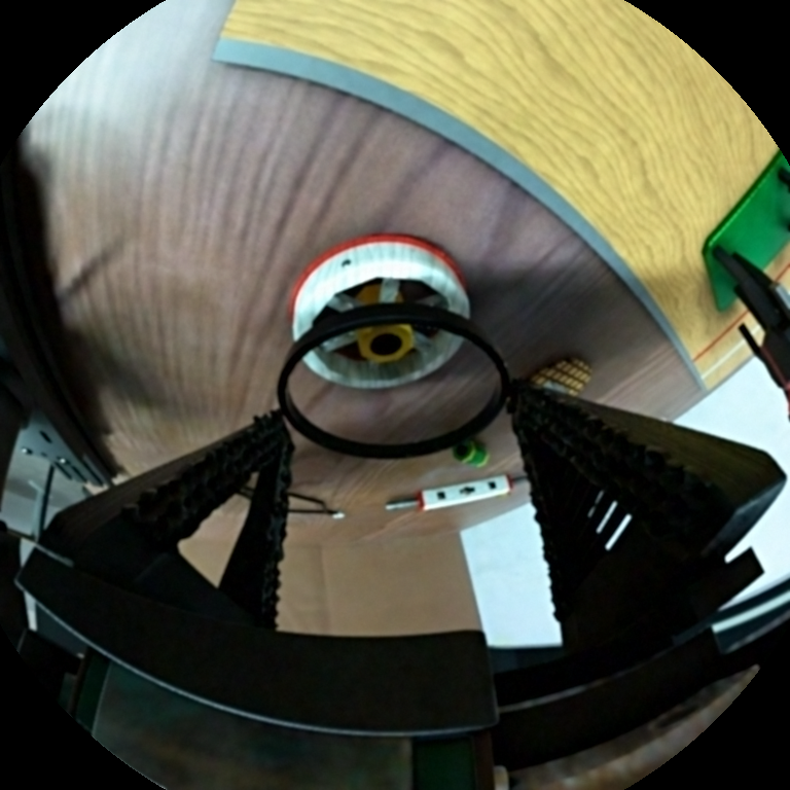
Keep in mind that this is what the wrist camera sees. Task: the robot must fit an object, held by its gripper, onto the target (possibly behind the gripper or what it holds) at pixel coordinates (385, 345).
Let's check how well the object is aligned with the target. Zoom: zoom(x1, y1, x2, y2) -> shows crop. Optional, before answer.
zoom(180, 190, 560, 570)
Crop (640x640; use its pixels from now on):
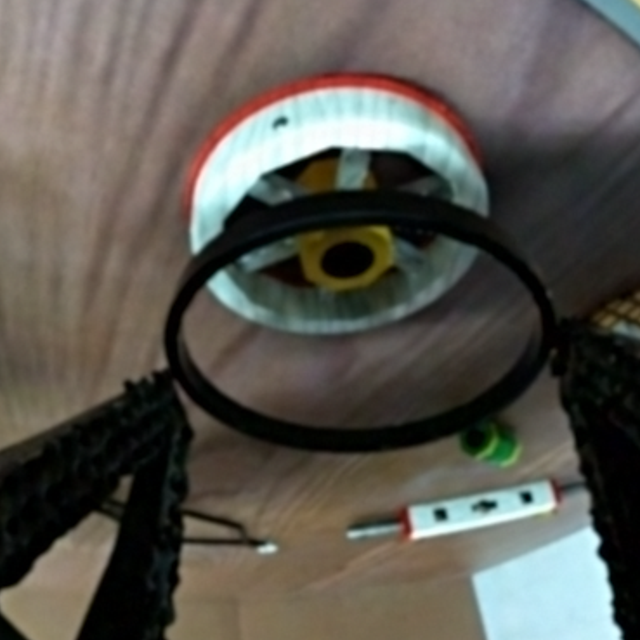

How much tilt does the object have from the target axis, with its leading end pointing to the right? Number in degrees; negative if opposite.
6

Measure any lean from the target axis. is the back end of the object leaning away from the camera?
no
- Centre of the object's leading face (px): (360, 343)
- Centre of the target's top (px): (346, 261)
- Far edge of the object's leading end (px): (376, 431)
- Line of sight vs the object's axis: 53°
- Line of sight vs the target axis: 48°
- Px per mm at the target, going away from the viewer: 3.2
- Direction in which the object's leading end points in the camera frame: [-0.04, -0.80, 0.60]
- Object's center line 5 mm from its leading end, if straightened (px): (364, 365)
